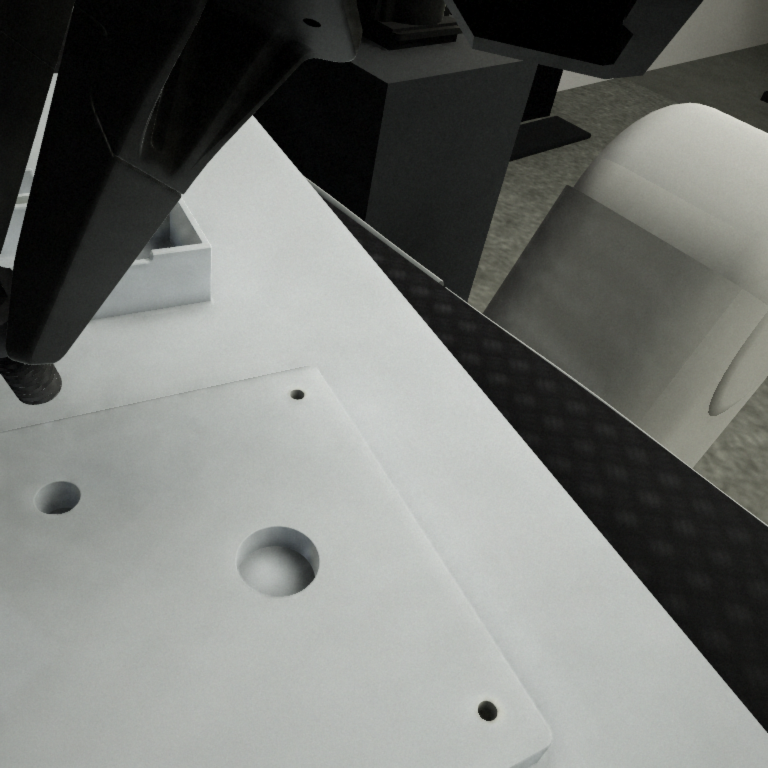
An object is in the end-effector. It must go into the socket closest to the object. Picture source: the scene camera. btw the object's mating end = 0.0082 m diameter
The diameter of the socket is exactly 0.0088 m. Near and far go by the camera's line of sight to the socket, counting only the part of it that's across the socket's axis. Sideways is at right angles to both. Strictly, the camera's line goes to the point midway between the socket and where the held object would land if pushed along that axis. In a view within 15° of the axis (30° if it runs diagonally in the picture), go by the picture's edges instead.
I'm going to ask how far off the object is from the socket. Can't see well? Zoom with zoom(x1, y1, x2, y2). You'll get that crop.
zoom(0, 210, 410, 620)
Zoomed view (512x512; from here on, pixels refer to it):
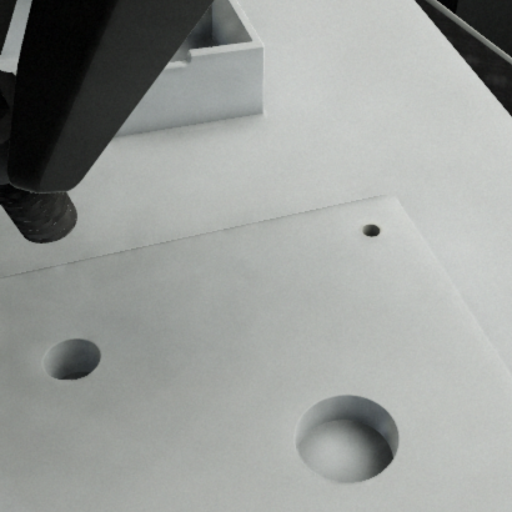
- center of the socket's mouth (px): (71, 358)
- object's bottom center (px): (49, 221)
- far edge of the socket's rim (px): (67, 339)
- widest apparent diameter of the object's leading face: 61 px
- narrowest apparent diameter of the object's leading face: 46 px
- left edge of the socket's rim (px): (43, 365)
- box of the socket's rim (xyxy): [43, 338, 99, 379]
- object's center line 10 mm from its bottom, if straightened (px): (38, 169)
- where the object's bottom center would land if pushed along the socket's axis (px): (76, 355)
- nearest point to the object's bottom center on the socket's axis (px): (44, 223)
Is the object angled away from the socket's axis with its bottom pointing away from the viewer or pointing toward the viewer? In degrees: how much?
away, 15°
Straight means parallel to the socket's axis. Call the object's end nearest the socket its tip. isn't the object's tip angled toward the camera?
no
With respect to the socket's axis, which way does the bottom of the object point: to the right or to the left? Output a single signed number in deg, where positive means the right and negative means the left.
11
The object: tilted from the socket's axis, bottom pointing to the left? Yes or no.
no
